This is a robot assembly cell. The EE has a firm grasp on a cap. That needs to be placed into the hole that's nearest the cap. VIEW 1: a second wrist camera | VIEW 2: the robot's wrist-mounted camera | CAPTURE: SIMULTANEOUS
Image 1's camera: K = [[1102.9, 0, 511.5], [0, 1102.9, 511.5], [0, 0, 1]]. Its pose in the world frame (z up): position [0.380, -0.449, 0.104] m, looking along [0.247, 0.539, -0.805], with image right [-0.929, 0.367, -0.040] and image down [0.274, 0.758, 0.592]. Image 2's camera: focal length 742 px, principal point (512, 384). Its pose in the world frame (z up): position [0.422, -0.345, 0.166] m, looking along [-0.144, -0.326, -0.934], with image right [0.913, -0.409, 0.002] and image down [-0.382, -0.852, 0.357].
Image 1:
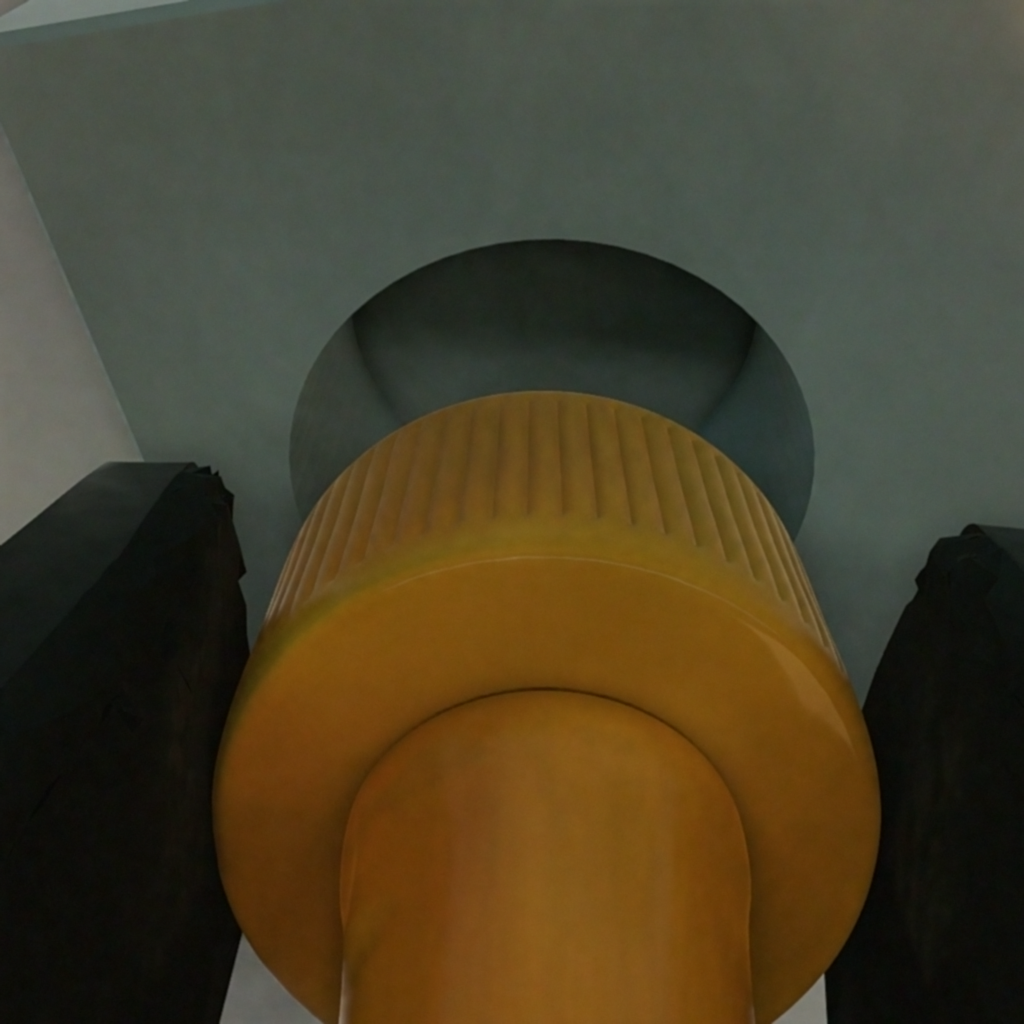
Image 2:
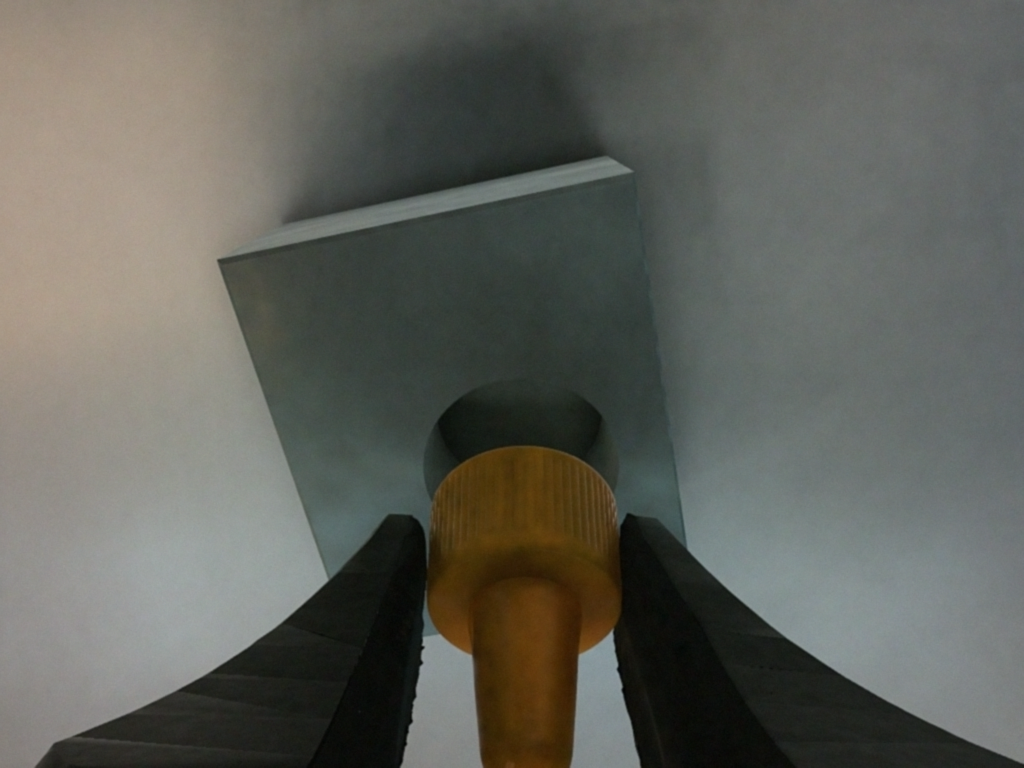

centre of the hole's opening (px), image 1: (549, 486)
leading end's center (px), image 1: (541, 641)
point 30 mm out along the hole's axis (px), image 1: (541, 830)
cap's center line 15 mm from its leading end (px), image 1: (543, 789)
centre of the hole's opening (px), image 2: (521, 469)
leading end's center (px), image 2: (523, 513)
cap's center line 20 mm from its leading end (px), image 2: (524, 611)
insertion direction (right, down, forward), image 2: [0.00, -0.36, 0.93]
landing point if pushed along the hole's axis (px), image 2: (522, 469)
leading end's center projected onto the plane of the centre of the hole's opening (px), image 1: (545, 486)
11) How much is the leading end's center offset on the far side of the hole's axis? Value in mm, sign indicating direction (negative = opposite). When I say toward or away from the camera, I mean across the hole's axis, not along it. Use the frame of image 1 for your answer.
0.0
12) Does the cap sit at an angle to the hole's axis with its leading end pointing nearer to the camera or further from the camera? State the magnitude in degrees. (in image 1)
15° further
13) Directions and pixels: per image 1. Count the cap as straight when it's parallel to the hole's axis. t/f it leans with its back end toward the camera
true
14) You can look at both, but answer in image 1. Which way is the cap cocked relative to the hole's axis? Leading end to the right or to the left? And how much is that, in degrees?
1° left
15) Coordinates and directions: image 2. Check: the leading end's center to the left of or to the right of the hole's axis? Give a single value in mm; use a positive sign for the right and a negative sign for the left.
0.2
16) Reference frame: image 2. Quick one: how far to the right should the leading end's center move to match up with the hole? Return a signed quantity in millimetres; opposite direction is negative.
-0.2
